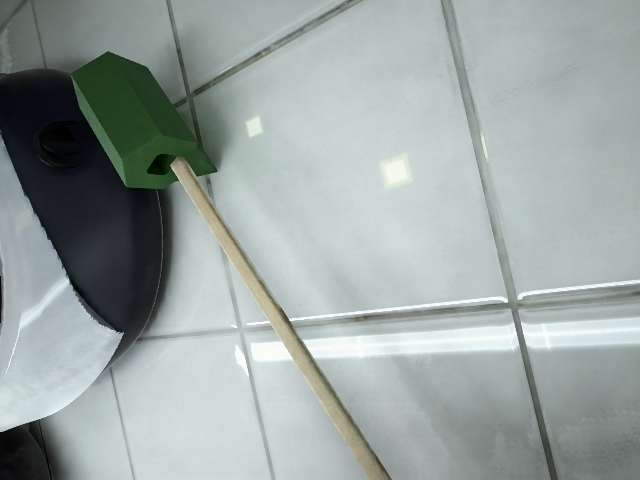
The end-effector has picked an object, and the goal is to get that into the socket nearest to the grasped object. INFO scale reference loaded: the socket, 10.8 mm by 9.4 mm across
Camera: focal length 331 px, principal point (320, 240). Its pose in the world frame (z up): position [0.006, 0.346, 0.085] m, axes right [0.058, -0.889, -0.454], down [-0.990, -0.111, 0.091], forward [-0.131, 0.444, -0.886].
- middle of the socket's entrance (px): (162, 164)
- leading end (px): (177, 162)
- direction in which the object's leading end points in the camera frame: [-0.57, -0.79, 0.21]
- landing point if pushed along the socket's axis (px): (172, 153)
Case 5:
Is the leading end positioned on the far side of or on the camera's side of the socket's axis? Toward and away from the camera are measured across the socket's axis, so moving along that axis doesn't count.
camera's side
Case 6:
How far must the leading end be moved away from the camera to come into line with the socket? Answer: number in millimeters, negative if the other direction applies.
3.6
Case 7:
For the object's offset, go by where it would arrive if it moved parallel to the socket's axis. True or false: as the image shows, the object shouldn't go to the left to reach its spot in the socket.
False
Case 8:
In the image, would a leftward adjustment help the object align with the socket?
Yes
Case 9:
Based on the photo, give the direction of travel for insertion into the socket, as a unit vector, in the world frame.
[0.73, 0.69, 0.00]
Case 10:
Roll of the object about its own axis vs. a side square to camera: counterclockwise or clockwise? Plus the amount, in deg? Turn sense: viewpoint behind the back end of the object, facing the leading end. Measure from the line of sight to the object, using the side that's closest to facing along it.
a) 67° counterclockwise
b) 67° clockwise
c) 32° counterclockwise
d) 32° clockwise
c
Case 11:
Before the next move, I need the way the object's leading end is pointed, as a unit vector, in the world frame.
[0.73, 0.69, 0.00]
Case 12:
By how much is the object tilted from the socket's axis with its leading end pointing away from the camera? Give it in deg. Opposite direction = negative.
0
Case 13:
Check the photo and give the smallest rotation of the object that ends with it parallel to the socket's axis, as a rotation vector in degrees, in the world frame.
[0, 0, 0]
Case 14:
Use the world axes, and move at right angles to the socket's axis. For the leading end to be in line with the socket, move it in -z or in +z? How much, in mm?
0.5 mm +z
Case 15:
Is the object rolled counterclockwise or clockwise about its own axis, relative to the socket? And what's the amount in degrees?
6° clockwise
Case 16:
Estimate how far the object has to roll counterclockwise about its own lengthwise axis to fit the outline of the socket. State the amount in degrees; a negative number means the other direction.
6
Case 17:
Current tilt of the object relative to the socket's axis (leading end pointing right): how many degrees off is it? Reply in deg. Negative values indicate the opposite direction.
0
